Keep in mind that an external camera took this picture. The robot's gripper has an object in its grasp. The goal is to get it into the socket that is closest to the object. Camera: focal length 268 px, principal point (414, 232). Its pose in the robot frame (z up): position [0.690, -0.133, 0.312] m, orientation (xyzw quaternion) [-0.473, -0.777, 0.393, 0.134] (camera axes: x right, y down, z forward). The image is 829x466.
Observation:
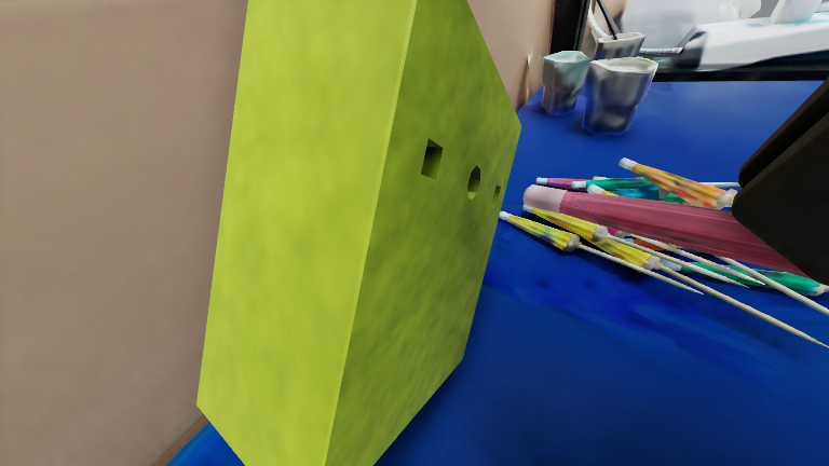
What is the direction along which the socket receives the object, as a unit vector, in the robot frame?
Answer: [0.00, -1.00, 0.00]

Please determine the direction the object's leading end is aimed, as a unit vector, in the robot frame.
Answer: [-0.19, -0.98, -0.10]

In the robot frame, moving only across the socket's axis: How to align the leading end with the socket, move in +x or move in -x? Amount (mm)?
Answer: -x, 7.2 mm

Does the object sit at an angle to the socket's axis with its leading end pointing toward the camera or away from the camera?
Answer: Away

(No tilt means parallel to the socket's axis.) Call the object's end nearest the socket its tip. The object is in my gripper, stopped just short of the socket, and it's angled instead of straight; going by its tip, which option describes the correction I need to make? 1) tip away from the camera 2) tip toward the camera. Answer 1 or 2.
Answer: 2

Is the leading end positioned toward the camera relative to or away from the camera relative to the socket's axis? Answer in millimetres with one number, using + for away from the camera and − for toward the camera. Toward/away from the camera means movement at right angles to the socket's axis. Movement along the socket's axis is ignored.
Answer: -8.2

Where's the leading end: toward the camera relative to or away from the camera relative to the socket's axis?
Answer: Toward

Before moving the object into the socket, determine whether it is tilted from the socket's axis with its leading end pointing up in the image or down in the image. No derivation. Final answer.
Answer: Up

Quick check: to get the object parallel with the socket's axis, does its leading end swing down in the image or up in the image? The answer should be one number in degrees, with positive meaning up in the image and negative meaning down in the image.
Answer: -2

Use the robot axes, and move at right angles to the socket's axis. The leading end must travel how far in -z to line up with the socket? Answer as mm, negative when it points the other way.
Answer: 3.9

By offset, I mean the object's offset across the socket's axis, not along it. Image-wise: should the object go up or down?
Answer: Up

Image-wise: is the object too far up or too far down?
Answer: Too far down

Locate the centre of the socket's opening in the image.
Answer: (474, 182)

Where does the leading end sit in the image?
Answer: (525, 194)

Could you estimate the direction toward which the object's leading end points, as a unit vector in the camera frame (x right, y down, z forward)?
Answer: [-0.71, -0.29, 0.65]

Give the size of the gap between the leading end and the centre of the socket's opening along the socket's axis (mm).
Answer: 15.5 mm

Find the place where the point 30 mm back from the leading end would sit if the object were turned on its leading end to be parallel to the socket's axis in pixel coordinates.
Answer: (703, 224)

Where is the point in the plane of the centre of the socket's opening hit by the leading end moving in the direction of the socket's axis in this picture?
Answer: (463, 184)

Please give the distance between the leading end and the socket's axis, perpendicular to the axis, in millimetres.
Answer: 8.2 mm
